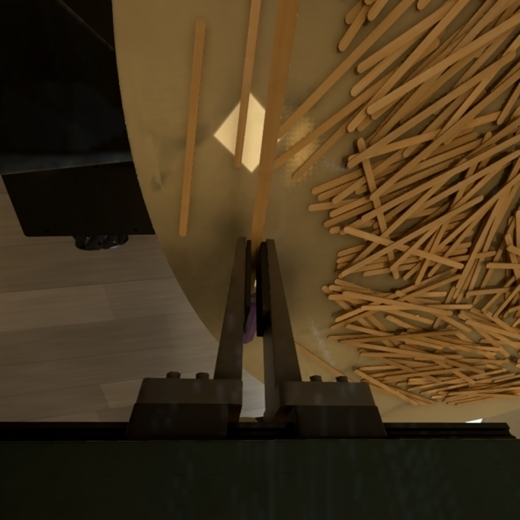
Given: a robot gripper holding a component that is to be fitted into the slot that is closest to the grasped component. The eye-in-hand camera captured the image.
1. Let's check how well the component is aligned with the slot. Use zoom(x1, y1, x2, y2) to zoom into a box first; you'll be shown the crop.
zoom(200, 220, 300, 320)
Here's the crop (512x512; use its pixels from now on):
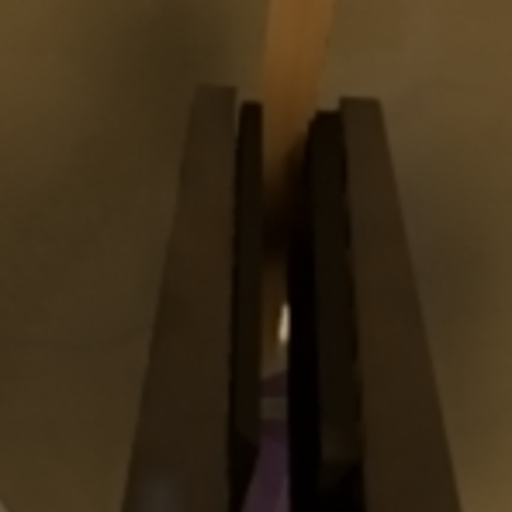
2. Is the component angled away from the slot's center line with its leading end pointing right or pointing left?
Right
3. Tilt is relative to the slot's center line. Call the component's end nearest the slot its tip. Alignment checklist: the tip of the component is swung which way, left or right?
right
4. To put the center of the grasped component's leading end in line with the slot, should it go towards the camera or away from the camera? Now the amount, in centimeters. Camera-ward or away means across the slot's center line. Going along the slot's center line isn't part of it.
Away, 0.29 cm
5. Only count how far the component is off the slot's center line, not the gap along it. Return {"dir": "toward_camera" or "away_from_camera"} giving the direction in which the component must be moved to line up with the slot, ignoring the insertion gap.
{"dir": "away_from_camera"}
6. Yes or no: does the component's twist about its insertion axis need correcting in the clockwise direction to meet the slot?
No
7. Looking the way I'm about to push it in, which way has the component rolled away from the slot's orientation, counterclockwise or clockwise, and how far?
Clockwise, 15°.
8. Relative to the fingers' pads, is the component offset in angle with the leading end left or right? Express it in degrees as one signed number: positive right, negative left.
0
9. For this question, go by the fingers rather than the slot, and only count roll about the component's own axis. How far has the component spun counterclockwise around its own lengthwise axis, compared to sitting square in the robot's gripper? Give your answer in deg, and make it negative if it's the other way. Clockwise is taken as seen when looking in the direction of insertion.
-12
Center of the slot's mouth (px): (289, 409)
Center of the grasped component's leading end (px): (252, 361)
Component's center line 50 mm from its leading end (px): (298, 29)
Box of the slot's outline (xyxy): [262, 399, 317, 419]
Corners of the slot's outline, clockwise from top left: (262, 399), (315, 402), (317, 419), (263, 416)
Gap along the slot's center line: 1.10 cm
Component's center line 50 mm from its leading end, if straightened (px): (337, 33)
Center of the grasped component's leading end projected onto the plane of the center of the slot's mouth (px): (239, 413)
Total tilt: 4°
